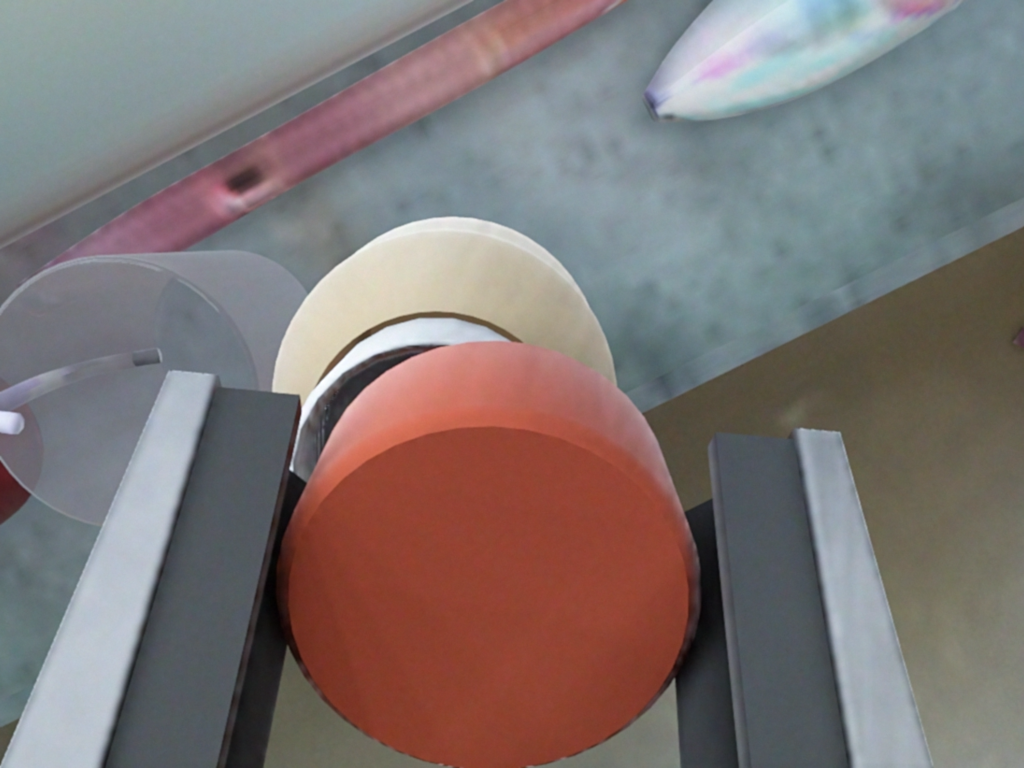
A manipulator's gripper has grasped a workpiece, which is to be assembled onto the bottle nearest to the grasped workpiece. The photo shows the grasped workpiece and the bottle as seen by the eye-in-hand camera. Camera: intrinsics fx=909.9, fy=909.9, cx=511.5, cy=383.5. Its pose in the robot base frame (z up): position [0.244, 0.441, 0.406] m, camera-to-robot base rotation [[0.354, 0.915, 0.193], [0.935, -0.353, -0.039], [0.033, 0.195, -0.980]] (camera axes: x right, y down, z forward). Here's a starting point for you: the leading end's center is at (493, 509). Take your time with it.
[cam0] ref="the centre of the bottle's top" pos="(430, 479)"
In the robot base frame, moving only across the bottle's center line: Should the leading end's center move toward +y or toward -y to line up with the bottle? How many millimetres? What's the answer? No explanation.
7.0 mm -y
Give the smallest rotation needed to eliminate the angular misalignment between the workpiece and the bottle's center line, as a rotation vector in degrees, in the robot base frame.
[-5, -7, 0]
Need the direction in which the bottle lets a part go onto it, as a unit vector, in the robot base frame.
[0.00, 0.00, -1.00]
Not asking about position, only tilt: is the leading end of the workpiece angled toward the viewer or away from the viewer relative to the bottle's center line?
Toward
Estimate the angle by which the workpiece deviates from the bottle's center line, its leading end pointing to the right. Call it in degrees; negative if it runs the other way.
+1
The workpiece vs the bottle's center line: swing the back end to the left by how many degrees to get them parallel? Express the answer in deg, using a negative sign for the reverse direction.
-1
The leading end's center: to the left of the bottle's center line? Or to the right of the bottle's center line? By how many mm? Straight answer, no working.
7.7 mm right
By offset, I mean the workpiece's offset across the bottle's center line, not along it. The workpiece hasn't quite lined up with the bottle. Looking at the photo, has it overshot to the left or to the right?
It has overshot to the right.
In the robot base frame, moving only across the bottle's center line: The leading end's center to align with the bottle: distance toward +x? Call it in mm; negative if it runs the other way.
-3.2
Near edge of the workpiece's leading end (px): (507, 341)
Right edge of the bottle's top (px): (574, 489)
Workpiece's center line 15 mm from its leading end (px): (489, 581)
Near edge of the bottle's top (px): (439, 335)
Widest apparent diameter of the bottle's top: 292 px
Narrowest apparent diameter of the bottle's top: 277 px
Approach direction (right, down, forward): [-0.03, -0.19, 0.98]
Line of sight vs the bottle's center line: 18°
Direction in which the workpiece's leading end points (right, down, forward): [0.00, -0.34, 0.94]
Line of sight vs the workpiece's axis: 28°
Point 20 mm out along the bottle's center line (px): (419, 538)
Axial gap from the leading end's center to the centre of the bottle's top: 9.9 mm
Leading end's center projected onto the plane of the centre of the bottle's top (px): (492, 482)
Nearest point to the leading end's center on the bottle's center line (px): (425, 505)
